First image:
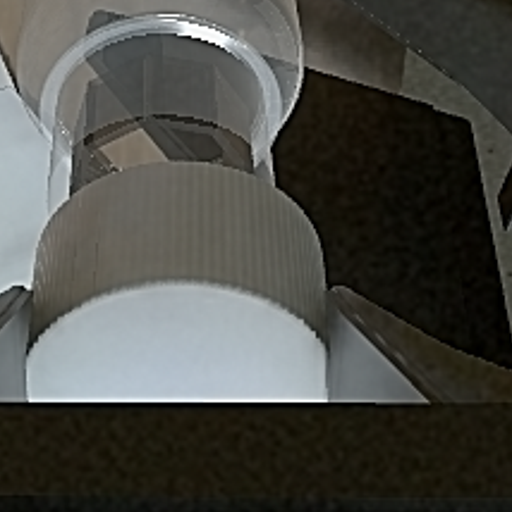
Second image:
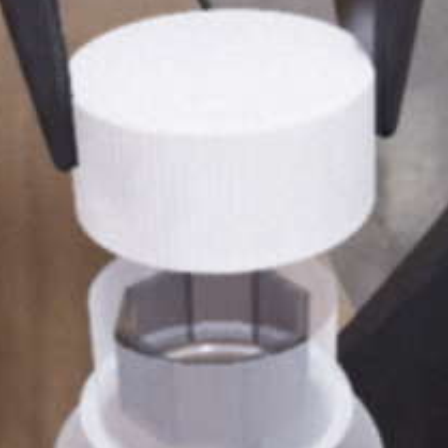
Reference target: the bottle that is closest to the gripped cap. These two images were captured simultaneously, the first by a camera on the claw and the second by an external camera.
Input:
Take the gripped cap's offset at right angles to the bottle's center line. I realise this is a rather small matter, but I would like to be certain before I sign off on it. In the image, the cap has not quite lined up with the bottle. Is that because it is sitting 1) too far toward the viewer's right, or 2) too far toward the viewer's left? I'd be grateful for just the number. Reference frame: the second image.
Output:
1

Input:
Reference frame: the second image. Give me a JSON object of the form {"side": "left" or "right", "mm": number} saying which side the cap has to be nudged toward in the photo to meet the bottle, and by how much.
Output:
{"side": "left", "mm": 2.1}

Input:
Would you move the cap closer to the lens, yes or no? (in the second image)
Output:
Yes
